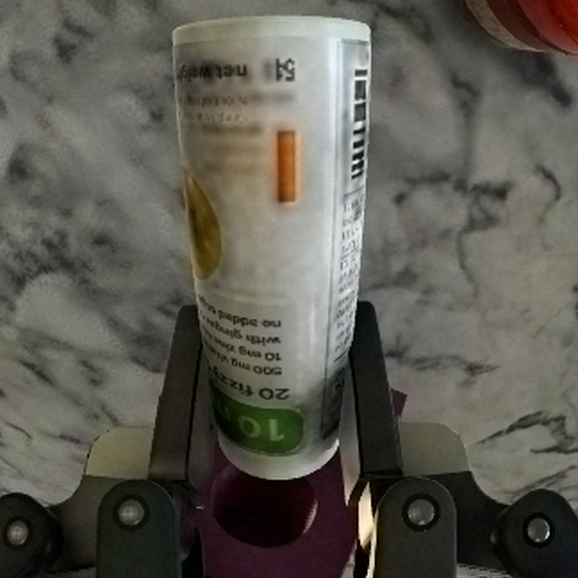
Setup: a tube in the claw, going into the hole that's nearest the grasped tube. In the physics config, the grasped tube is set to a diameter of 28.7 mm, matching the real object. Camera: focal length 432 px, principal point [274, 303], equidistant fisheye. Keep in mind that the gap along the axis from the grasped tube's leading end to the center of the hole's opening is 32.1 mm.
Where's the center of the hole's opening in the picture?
[263, 499]
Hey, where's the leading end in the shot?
[279, 429]
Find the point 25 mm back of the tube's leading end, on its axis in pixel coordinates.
[277, 345]
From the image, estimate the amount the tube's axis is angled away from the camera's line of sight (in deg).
40
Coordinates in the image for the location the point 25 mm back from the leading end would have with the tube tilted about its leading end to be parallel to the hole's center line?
[299, 347]
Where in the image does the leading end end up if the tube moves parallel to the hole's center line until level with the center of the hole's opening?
[261, 498]
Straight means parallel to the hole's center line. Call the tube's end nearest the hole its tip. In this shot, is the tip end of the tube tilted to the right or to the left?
It's tilted to the right.
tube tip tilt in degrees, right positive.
10
